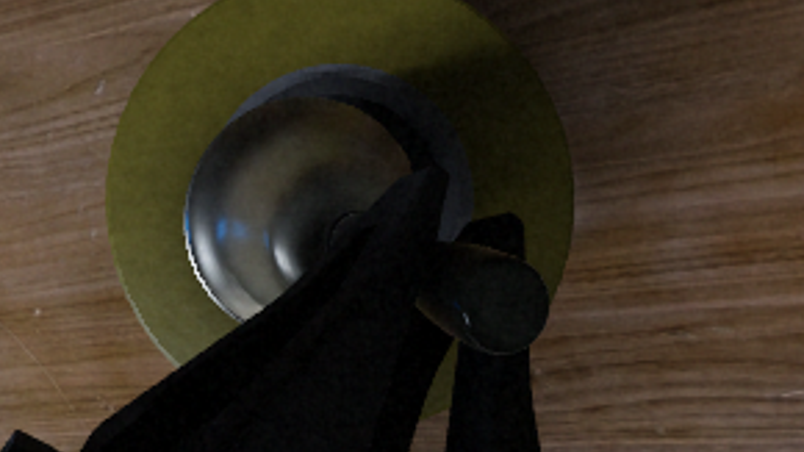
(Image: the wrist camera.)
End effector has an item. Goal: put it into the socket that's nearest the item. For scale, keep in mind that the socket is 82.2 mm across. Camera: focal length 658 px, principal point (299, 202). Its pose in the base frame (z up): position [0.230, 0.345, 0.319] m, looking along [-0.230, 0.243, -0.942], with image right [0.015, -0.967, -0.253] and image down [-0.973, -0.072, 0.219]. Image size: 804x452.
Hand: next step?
Tilt the item's rear end 13.5° left and 6.3° up in the image, pivoting on its leading end. Shift the item 10.4 mm right and 7.5 mm up in the image. Then guide it straight in.

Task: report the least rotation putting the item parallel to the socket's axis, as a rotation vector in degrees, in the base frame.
[-13, 5, 5]

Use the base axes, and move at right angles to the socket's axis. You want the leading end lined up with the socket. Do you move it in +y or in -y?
-y

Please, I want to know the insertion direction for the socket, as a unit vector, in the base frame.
[-0.27, 0.21, -0.94]

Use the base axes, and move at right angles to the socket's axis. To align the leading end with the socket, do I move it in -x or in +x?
+x
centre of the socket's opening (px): (337, 197)
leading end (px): (306, 218)
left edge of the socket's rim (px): (216, 197)
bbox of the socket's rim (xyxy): [217, 77, 459, 318]
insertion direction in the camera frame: [0.03, 0.04, 1.00]

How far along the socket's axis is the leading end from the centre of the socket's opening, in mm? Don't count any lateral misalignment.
Unclear from nearly end-on: about 4 to 27 mm. A side view would settle it.
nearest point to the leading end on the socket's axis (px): (338, 195)
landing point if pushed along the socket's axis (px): (307, 219)
